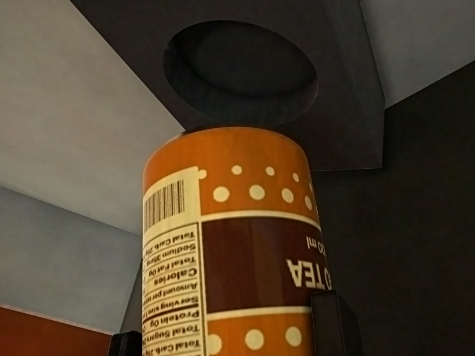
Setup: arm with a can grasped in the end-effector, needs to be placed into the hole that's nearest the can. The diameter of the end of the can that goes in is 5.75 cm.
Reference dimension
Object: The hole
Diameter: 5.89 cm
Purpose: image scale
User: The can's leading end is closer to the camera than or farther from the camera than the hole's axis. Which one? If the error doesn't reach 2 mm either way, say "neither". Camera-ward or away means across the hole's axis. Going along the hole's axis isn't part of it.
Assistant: farther
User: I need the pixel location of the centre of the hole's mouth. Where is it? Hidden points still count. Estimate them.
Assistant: (239, 81)
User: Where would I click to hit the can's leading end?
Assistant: (225, 157)
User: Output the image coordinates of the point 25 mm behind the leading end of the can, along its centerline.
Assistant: (231, 223)
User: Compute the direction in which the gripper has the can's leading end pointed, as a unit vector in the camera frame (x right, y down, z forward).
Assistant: [-0.11, -0.88, 0.46]
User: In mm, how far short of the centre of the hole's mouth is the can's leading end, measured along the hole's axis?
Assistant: 29.0 mm
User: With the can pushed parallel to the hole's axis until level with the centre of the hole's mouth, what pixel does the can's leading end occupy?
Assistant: (240, 94)
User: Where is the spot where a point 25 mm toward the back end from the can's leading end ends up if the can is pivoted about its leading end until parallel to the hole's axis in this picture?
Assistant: (209, 222)
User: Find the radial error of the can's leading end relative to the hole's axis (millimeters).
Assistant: 7.8
